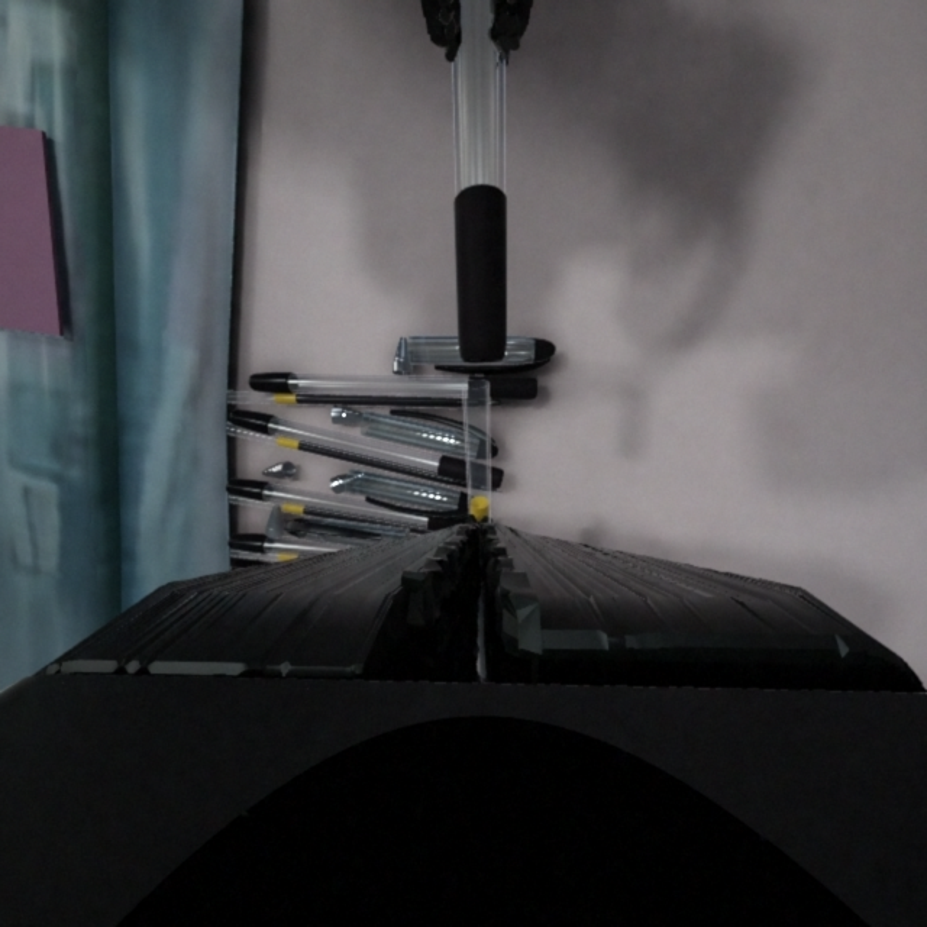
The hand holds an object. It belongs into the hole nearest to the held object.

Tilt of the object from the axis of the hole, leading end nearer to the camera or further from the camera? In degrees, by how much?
nearer, 20°
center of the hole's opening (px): (482, 360)
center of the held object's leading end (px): (475, 383)
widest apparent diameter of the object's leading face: 28 px
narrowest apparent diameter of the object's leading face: 10 px
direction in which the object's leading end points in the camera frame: [-0.05, -0.83, -0.55]
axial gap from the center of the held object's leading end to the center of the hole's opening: 4.5 mm
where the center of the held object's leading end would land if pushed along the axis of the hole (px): (474, 360)
